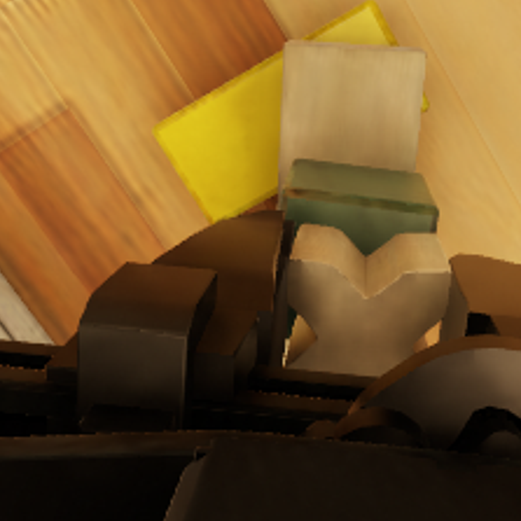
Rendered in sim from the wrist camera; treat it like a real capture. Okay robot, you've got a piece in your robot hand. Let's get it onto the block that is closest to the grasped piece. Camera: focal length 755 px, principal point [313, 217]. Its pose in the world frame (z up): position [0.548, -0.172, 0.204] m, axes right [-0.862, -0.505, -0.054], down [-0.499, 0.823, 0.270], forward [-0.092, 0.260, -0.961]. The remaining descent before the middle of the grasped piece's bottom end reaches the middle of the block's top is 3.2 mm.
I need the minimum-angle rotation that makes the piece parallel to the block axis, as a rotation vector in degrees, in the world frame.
[-3, -2, 0]
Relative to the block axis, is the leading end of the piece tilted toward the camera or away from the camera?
away
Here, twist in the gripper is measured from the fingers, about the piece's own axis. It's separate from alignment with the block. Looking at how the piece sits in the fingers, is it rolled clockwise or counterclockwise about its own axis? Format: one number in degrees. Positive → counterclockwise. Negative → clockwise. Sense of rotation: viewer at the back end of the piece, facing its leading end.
0
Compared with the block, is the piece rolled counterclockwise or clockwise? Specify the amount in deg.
counterclockwise, 2°
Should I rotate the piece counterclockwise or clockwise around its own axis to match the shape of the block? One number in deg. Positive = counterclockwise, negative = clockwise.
-2
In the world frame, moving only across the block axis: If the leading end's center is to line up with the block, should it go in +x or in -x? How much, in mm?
+x, 3.0 mm
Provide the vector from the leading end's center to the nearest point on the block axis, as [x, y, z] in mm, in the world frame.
[3.0, -0.8, 0.0]
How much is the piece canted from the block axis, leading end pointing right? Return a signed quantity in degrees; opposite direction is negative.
0
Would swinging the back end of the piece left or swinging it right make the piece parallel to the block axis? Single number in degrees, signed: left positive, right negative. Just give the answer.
0
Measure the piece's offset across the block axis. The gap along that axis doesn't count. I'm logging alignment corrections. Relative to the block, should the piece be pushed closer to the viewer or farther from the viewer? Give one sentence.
It should be pushed closer to the viewer.
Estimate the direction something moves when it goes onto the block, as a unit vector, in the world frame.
[0.00, 0.00, -1.00]
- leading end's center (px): [362, 293]
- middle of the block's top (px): [350, 275]
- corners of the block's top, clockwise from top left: [281, 187], [441, 208], [415, 359], [264, 339]
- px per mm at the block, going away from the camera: 5.1
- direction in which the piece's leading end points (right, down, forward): [0.06, -0.21, 0.98]
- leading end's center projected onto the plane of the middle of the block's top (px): [362, 287]
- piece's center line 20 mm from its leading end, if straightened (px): [363, 341]
